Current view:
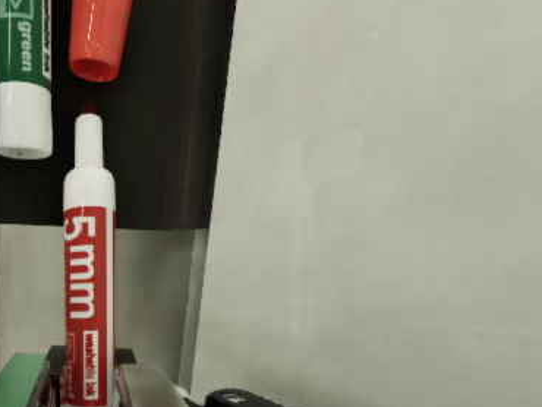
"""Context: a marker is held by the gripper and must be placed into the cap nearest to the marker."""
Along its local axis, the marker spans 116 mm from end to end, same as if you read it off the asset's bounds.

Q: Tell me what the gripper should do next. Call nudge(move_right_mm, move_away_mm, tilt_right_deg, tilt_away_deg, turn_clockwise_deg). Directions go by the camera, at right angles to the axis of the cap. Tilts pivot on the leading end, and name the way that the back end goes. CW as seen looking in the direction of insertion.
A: nudge(0.2, -4.9, -8, 10, 0)
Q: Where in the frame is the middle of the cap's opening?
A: [93, 70]
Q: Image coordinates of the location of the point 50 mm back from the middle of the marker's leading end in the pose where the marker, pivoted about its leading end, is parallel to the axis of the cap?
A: [69, 258]
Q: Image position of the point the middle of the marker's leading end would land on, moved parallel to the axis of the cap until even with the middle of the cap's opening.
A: [91, 77]
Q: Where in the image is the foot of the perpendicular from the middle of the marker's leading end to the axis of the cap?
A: [89, 98]
